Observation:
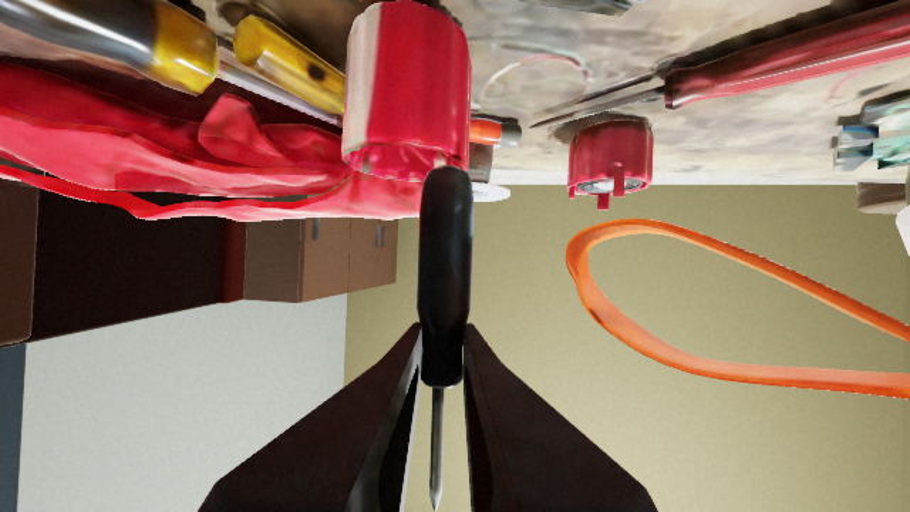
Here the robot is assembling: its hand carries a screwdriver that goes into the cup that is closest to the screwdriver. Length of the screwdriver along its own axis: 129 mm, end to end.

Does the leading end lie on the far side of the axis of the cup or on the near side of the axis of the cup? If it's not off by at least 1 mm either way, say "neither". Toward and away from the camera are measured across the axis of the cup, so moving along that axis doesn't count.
near side
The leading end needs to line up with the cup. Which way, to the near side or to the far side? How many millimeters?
9.4 mm to the far side
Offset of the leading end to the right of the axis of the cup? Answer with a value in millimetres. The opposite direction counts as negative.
16.4
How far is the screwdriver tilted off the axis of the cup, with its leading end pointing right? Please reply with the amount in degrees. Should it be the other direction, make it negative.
0
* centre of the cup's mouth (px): (406, 165)
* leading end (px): (448, 168)
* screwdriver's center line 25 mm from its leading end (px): (446, 233)
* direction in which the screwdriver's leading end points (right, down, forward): [0.03, -1.00, 0.02]
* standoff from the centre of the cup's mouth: 2.8 mm
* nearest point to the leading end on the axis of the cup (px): (406, 172)
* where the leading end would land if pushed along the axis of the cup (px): (448, 161)
